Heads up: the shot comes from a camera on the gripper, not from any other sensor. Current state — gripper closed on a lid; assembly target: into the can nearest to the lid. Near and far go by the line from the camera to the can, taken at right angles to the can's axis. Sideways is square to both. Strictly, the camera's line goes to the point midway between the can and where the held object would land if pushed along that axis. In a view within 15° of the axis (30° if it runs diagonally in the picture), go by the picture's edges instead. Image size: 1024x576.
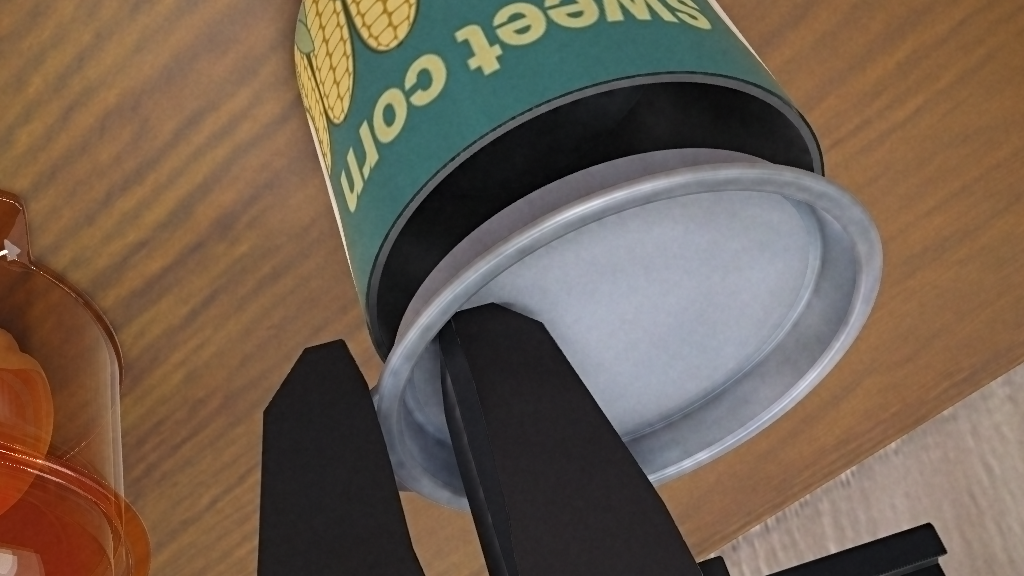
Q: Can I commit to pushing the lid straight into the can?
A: No. Move the lid 0.002 m right. Then guide it straight in.
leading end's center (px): (612, 321)
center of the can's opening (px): (601, 267)
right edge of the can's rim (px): (813, 163)
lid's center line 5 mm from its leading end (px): (626, 350)
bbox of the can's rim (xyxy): [376, 77, 813, 407]
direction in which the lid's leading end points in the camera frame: [-0.30, -0.73, 0.61]
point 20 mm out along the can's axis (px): (659, 382)
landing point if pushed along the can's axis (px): (589, 274)
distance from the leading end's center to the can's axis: 0.002 m
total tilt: 1 deg
